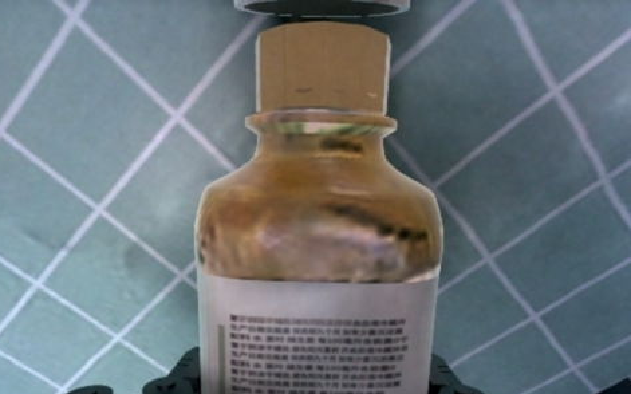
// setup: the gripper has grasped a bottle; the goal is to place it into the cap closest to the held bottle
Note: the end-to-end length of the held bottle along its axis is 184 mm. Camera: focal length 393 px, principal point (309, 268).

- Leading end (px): (322, 43)
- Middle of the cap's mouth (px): (321, 9)
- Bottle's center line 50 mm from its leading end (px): (317, 230)
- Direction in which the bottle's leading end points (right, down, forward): [0.02, -0.96, -0.27]
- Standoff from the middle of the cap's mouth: 7.0 mm
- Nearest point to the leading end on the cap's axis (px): (320, 42)
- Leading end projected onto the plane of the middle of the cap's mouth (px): (323, 12)
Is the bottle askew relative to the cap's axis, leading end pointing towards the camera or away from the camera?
Away
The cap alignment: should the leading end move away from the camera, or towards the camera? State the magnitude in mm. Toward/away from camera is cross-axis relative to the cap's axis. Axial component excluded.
Hard to tell from this view: somewhere between 15.0 mm towards and 2.0 mm towards. I'd look again from closer, or from another side.
